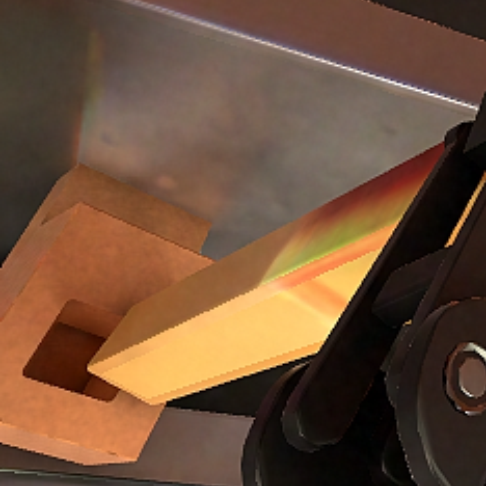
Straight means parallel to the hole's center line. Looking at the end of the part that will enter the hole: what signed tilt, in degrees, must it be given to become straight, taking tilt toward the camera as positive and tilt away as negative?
-3°
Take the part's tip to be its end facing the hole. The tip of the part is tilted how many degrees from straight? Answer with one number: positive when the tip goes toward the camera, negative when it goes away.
+3°
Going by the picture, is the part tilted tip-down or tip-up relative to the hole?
tip-down
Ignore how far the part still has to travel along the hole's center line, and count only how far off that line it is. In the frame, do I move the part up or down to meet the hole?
up
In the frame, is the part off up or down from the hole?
down
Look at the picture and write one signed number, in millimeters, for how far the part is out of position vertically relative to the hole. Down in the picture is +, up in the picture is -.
+6 mm
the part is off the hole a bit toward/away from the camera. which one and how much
away, 13 mm
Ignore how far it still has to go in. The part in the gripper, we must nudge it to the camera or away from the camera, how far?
To the camera, 13 mm.
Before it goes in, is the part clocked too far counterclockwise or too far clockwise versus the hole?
clockwise
